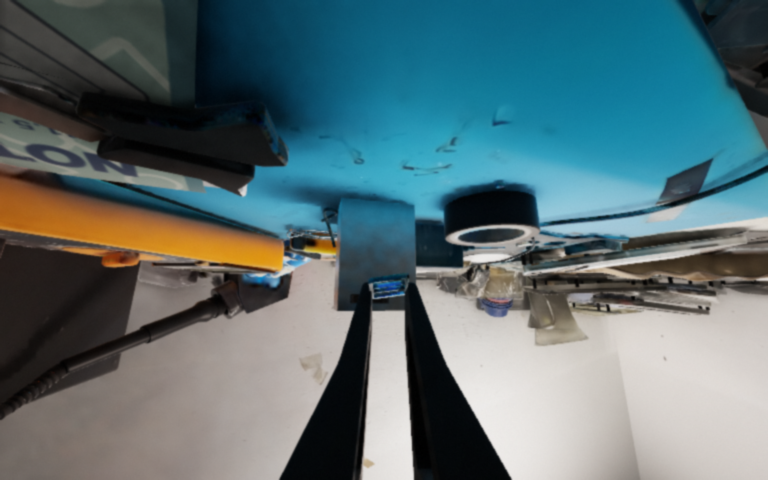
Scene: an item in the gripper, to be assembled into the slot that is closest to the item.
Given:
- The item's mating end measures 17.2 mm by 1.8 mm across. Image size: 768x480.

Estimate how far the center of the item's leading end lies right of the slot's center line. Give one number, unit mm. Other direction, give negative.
4

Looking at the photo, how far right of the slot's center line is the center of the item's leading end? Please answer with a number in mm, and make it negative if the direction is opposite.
4

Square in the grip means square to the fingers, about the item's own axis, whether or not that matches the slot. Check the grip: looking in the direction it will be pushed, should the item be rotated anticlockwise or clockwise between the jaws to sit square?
It should be rotated clockwise between the jaws.

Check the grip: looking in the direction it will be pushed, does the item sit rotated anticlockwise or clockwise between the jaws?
It sits rotated anticlockwise between the jaws.
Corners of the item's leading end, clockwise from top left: [370, 295], [405, 291], [406, 294], [371, 299]
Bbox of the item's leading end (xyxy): [370, 291, 406, 299]
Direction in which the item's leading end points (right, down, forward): [-0.07, 0.35, 0.94]

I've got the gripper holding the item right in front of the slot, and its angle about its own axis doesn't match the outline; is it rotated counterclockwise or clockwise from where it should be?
It's rotated 7° counterclockwise from where it should be.

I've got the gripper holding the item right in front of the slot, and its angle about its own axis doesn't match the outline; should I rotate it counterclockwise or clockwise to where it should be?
Rotate it 7° clockwise.

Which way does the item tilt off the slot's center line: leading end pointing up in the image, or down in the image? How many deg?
Down, 8°

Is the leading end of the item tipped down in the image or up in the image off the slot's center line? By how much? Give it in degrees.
Down, 8°

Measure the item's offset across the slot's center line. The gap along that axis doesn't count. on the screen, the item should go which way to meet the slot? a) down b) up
a

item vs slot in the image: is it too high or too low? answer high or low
high

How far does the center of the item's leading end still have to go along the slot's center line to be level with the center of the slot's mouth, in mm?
Unclear from nearly end-on: roughly 20 to 36 mm. A look from the side would settle it.
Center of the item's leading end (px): [388, 295]
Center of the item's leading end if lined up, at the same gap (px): [380, 298]

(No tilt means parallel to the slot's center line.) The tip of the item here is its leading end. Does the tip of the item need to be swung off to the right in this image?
No.

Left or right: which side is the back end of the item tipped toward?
Left
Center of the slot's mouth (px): [369, 298]
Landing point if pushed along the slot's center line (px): [376, 295]
